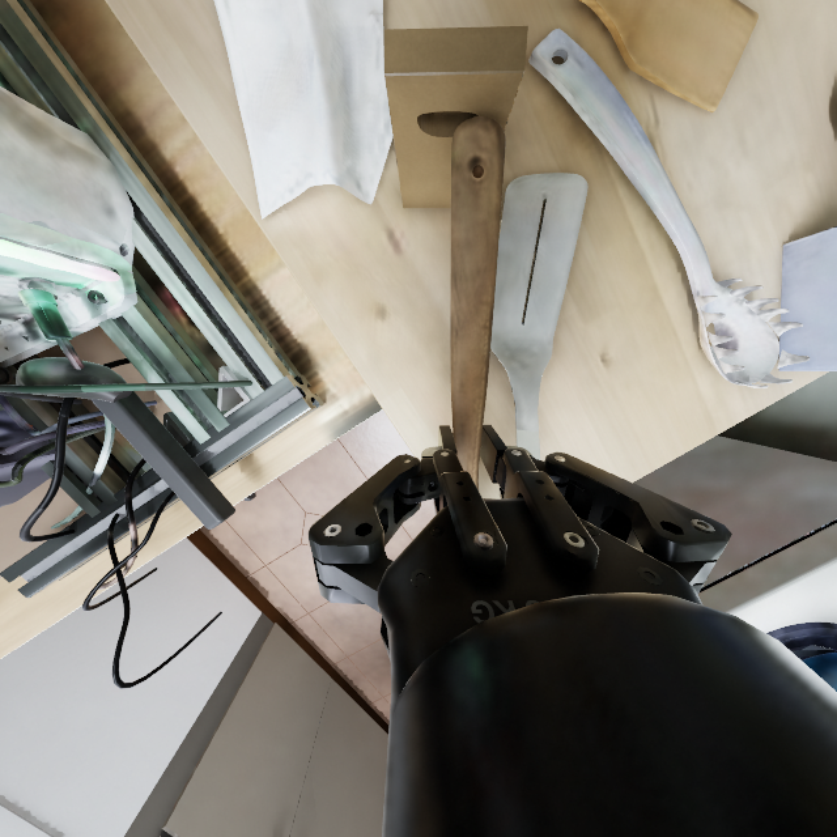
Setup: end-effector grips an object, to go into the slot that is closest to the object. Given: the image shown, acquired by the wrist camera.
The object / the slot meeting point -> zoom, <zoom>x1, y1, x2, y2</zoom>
<zoom>340, 50, 600, 310</zoom>
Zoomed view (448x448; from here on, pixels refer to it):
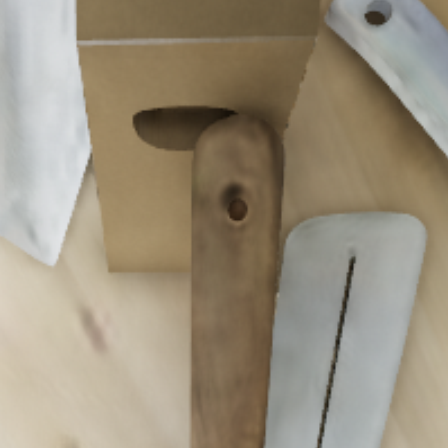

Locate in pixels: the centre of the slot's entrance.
[184, 129]

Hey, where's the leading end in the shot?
[238, 130]

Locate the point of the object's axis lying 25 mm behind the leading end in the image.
[234, 225]

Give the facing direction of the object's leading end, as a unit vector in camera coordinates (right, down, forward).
[0.00, -0.98, -0.18]

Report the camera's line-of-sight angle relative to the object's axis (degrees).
52

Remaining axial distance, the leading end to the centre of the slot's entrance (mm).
2.2 mm

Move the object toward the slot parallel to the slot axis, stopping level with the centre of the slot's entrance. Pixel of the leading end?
[238, 122]
